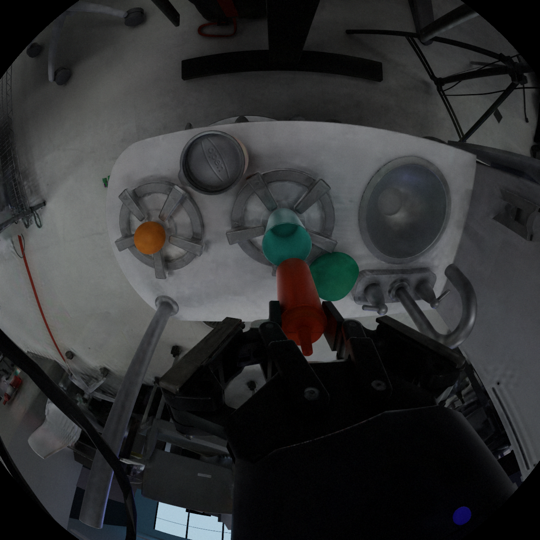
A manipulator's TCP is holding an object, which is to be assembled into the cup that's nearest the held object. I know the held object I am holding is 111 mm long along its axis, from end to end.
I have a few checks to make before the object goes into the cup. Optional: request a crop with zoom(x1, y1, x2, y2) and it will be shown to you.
zoom(200, 160, 420, 380)
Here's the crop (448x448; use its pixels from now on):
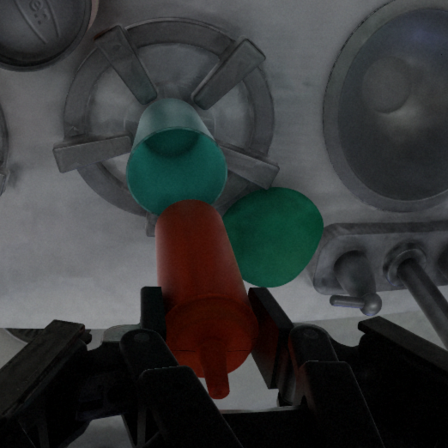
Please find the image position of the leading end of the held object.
(189, 230)
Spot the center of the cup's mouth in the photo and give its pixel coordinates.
(177, 175)
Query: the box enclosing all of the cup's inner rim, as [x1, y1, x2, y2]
[128, 129, 225, 217]
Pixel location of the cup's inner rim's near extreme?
(169, 129)
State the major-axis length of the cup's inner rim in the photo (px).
97 px
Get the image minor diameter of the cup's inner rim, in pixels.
87 px
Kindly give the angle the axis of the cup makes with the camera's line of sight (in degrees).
25.6 deg
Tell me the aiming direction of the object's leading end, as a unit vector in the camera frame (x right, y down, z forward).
[0.01, -0.42, 0.91]
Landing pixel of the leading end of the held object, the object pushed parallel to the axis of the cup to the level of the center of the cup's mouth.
(189, 228)
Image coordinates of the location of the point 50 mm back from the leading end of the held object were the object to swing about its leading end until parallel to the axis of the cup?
(199, 295)
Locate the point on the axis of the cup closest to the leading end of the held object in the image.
(177, 177)
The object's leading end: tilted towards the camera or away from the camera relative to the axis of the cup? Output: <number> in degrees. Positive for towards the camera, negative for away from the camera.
-6.7
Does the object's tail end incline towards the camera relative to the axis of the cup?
yes
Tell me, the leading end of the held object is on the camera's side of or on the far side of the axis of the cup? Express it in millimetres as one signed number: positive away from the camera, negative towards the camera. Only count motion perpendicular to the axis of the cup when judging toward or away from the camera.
30.4
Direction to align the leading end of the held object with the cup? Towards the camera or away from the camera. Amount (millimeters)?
towards, 30.4 mm
